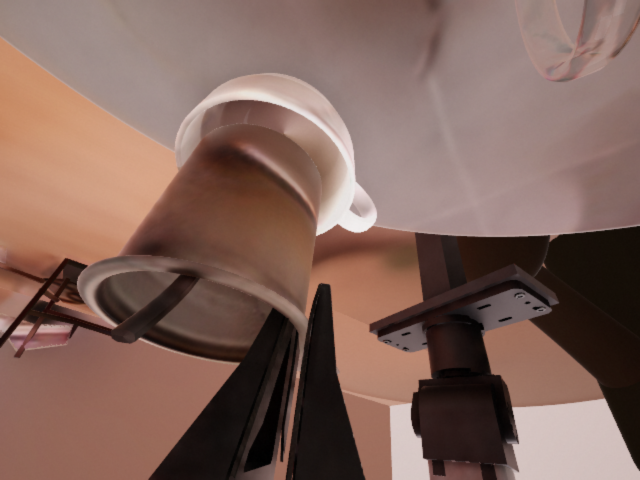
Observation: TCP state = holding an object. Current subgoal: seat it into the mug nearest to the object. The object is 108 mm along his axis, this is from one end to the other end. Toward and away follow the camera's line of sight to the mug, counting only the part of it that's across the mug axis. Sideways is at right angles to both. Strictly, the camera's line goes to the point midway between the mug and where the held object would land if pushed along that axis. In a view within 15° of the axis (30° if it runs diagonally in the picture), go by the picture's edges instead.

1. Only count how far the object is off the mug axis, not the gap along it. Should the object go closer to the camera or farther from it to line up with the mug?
Farther
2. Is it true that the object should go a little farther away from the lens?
Yes
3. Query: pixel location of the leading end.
(258, 183)
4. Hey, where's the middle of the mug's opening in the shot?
(265, 184)
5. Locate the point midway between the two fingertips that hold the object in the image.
(307, 292)
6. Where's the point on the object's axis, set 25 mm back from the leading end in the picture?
(246, 215)
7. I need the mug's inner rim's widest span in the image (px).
179
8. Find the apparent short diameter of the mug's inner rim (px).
130
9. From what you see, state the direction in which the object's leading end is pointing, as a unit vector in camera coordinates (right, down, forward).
[0.11, -0.76, 0.64]
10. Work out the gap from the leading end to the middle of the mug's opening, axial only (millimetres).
4
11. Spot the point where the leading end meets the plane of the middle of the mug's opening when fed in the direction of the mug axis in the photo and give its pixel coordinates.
(260, 179)
